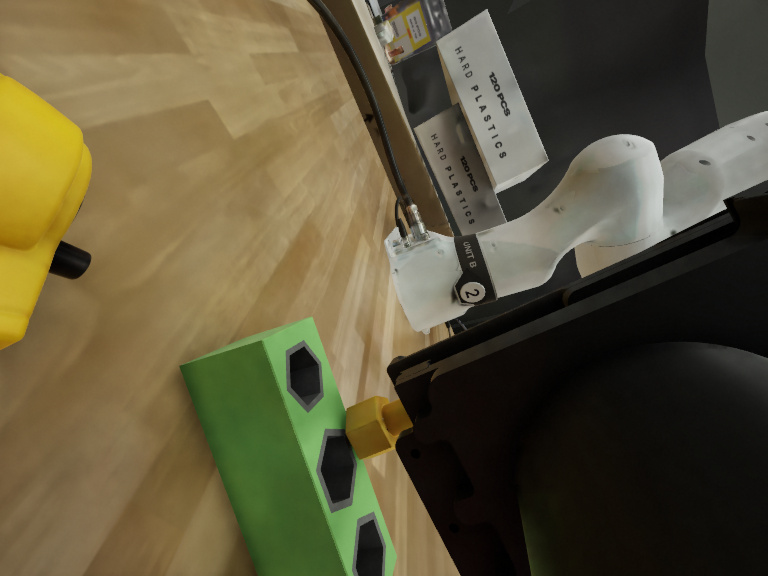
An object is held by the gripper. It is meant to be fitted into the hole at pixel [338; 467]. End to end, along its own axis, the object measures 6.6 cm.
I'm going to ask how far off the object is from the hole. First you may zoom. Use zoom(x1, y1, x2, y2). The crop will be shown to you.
zoom(280, 330, 480, 530)
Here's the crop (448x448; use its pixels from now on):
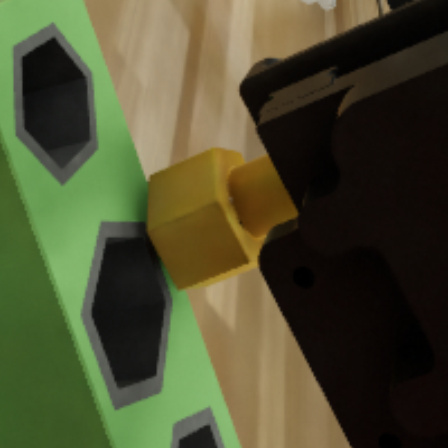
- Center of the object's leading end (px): (177, 231)
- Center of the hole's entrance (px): (131, 306)
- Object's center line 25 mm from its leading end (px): (272, 191)
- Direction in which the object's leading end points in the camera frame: [-0.86, 0.45, 0.23]
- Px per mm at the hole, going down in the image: 5.4
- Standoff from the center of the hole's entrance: 4.3 mm
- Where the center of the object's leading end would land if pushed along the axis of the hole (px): (161, 234)
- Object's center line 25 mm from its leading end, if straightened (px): (278, 210)

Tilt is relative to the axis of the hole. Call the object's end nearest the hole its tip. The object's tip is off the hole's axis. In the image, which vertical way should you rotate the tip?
Up

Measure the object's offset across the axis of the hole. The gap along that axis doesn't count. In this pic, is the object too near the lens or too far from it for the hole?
Too far

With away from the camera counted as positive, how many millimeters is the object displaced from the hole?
17.4 mm
